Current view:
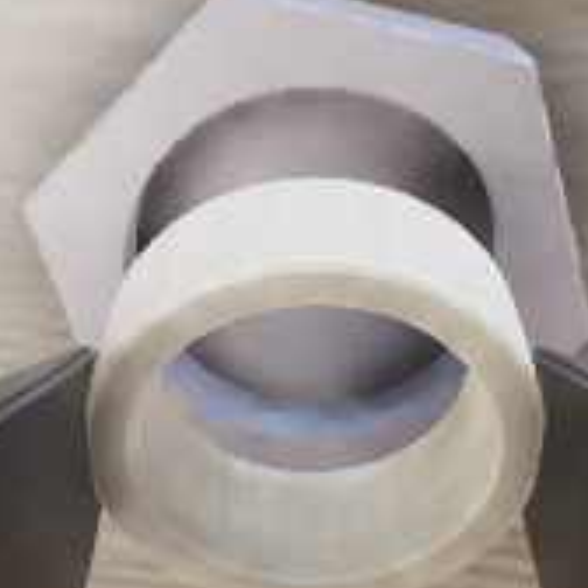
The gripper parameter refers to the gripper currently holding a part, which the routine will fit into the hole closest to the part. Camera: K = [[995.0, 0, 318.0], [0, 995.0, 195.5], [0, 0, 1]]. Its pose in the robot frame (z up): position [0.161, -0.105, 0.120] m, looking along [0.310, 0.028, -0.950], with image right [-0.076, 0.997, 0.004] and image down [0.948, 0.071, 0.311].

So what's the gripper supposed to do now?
Swing the part's back end 11° toward the viewer, pivoting on its leading end. Move the part 0.23 cm toward the viewer. Then guide it straight in.
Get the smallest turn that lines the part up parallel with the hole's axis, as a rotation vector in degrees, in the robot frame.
[1, -11, 0]
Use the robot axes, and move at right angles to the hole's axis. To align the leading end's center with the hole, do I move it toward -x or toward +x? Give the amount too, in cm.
0.23 cm -x
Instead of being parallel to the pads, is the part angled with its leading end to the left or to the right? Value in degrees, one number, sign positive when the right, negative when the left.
1
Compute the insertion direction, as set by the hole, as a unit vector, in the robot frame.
[0.00, 0.00, -1.00]
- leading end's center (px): [313, 355]
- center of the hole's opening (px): [315, 274]
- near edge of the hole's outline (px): [315, 85]
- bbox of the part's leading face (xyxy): [109, 176, 517, 502]
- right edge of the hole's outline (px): [507, 273]
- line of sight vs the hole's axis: 23°
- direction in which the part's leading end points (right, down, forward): [-0.01, -0.49, 0.87]
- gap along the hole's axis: 1.64 cm
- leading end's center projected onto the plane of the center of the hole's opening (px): [313, 292]
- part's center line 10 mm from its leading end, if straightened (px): [313, 404]
